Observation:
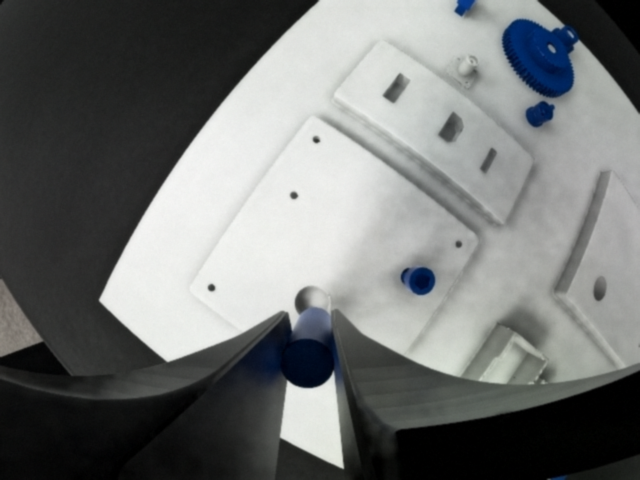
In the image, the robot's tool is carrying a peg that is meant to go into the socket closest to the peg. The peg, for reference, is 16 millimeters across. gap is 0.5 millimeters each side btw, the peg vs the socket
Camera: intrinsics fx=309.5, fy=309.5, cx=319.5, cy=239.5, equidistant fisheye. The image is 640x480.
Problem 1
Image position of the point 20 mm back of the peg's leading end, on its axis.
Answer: [312, 337]
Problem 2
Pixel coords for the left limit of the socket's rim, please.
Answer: [294, 303]
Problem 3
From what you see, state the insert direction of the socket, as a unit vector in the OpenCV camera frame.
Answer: [-0.02, 0.01, 1.00]
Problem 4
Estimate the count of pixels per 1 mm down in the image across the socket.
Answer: 2.0
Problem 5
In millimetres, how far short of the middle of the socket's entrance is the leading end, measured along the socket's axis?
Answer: Hard to tell from nearly end-on: roughly 9 to 25 mm. A side view would help.
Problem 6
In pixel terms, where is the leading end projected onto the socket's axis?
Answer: [312, 309]
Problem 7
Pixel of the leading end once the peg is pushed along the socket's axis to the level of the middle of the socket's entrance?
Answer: [315, 317]
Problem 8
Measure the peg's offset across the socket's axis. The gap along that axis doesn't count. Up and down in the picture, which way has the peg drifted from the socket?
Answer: Down
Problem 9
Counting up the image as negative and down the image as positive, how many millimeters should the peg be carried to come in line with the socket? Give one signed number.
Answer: -7.0 mm
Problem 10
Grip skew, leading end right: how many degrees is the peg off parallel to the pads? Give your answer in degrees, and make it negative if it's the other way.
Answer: 0
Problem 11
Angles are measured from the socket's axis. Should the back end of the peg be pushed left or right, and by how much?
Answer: Right, 3°
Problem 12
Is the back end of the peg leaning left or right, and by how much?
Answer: Left, 3°
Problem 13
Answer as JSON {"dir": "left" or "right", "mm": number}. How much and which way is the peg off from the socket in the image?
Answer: {"dir": "right", "mm": 1.1}
